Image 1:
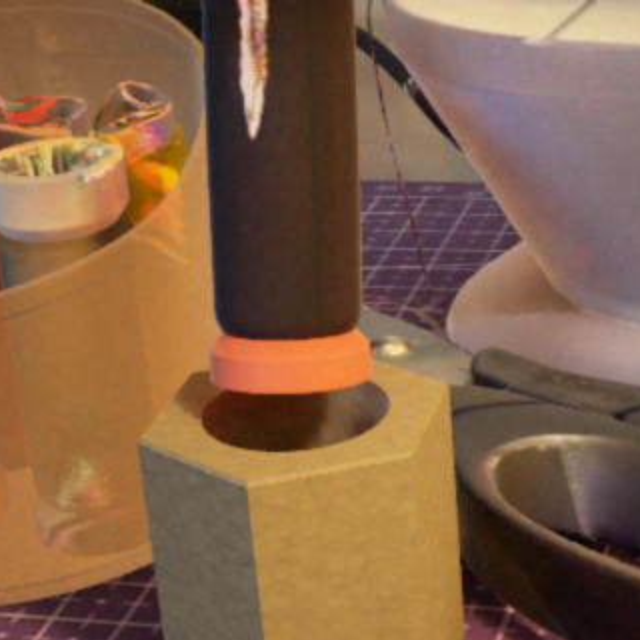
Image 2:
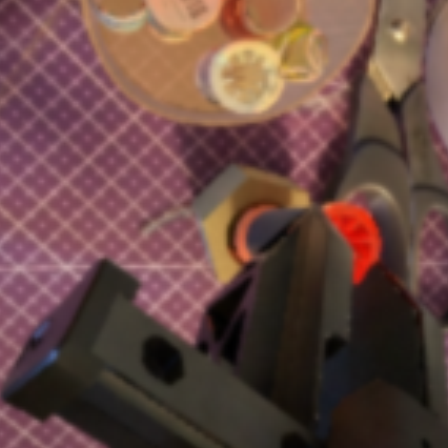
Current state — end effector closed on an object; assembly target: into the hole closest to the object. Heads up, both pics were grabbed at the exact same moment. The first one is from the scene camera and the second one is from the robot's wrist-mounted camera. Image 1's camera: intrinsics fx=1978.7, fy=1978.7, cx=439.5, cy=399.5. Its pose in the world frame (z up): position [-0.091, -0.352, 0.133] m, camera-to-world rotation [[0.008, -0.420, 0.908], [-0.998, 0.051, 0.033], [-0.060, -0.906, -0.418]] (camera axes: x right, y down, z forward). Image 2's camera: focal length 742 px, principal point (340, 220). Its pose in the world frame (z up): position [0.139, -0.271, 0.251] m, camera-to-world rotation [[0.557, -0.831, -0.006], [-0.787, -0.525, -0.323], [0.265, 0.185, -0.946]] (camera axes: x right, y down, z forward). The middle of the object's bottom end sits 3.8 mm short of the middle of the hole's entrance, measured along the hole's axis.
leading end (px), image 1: (291, 379)
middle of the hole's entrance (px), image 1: (295, 409)
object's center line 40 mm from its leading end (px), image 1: (279, 32)
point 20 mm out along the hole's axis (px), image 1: (279, 250)
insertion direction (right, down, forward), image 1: [0.06, 0.91, 0.42]
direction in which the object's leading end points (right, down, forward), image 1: [0.02, 0.98, 0.19]
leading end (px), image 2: (265, 238)
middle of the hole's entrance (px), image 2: (263, 237)
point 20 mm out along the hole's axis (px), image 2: (275, 252)
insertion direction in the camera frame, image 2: [-0.26, -0.18, 0.95]
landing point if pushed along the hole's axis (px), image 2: (263, 235)
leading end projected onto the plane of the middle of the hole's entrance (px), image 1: (293, 408)

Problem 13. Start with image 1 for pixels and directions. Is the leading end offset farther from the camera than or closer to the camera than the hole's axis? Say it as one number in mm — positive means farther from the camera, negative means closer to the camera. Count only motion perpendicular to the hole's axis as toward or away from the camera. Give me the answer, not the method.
+0.4

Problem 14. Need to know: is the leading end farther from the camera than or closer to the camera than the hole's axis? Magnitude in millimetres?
farther, 0.4 mm

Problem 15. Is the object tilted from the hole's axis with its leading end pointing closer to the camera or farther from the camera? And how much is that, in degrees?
closer, 13°

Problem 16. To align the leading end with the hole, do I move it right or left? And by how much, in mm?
right, 0.2 mm

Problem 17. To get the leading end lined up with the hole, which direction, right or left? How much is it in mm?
right, 0.2 mm

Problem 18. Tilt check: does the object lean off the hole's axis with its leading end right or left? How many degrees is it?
left, 4°

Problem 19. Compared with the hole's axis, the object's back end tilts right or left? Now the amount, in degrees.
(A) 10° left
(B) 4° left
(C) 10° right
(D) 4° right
D
